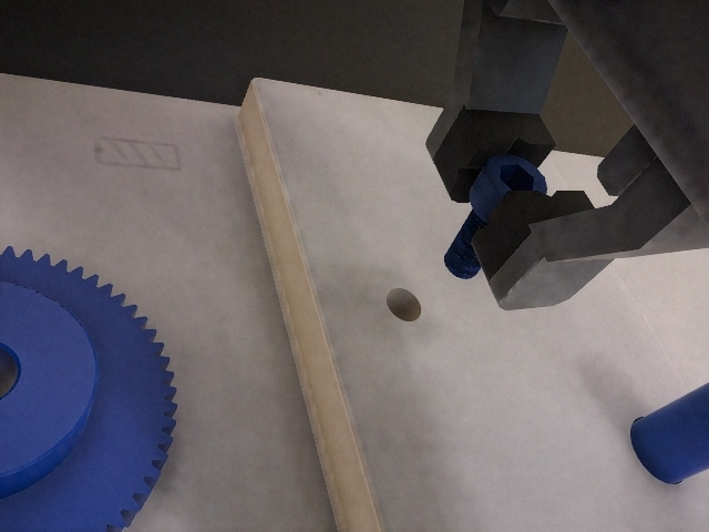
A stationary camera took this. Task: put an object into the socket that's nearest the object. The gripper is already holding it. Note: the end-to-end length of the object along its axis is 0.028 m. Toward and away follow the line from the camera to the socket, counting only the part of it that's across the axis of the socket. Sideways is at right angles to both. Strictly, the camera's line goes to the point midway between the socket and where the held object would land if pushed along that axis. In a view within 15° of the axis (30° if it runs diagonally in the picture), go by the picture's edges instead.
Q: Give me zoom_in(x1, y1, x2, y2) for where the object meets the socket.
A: zoom_in(340, 140, 560, 360)
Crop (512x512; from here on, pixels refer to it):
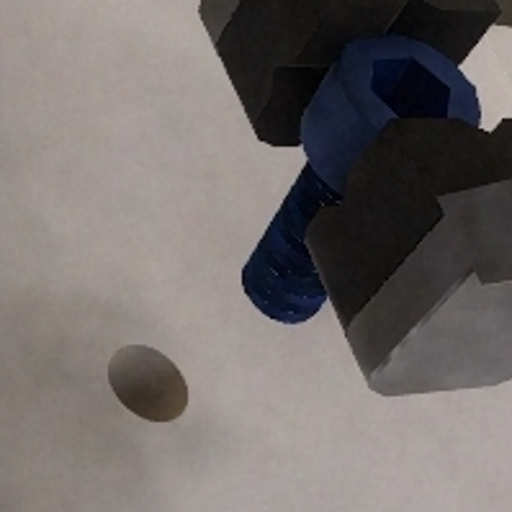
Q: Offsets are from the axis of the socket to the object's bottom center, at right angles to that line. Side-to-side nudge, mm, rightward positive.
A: -3.5 mm
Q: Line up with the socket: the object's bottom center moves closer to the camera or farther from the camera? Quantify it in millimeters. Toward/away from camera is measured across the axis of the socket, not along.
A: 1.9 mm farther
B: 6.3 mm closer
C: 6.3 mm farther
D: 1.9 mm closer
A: B
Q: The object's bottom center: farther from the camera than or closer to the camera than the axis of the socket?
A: Farther
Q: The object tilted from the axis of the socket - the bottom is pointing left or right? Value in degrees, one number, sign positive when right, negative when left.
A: 5.7
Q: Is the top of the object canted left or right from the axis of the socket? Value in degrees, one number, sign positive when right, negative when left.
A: -5.7
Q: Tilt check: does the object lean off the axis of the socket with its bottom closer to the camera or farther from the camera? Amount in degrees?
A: 8.0° farther
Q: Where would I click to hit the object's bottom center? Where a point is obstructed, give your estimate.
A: x=279, y=290
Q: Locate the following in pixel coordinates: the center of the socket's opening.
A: x=148, y=382
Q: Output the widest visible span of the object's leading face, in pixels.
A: 87
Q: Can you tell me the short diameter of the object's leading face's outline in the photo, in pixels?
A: 63
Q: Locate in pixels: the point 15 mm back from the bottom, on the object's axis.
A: x=345, y=195
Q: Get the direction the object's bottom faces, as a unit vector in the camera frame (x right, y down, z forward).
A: [-0.26, 0.56, 0.79]
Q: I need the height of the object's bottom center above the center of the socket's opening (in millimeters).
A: 14.9
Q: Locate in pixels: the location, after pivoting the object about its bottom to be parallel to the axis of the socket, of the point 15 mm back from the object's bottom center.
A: x=368, y=194
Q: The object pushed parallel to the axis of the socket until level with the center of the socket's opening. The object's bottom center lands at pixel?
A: x=203, y=373
